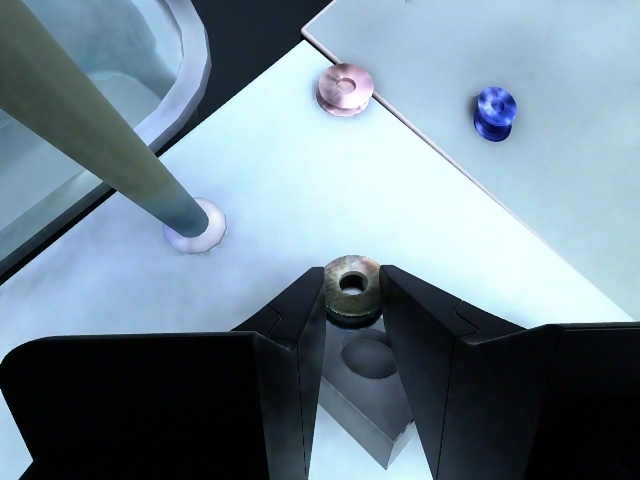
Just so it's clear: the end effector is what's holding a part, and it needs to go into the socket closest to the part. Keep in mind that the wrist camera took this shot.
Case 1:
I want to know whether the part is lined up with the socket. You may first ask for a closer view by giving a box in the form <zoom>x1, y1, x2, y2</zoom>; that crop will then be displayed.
<zoom>270, 240, 450, 420</zoom>
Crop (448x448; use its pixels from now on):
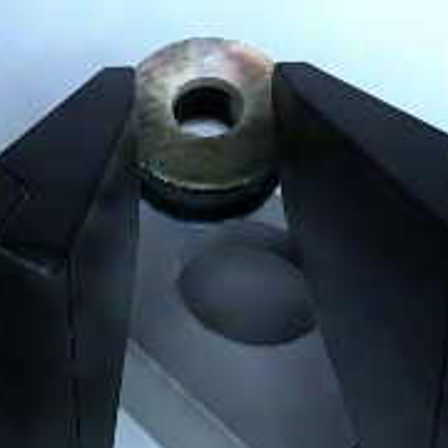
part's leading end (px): (202, 153)
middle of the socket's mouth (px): (251, 278)
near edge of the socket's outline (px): (244, 345)
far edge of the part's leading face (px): (213, 85)
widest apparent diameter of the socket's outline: 160 px
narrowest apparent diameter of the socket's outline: 123 px
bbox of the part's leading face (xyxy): [121, 85, 286, 229]
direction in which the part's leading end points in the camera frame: [0.09, 0.64, 0.77]
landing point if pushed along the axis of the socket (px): (187, 284)
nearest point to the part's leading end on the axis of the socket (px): (275, 147)

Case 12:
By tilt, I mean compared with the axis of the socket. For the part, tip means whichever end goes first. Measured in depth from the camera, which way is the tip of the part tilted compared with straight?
Away from the camera

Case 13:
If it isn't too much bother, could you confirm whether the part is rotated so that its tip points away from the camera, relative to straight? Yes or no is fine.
Yes

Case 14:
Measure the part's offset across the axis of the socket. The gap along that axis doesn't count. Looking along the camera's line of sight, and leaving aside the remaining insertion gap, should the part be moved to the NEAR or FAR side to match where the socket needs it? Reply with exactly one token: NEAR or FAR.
FAR

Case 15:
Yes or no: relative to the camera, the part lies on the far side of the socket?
No
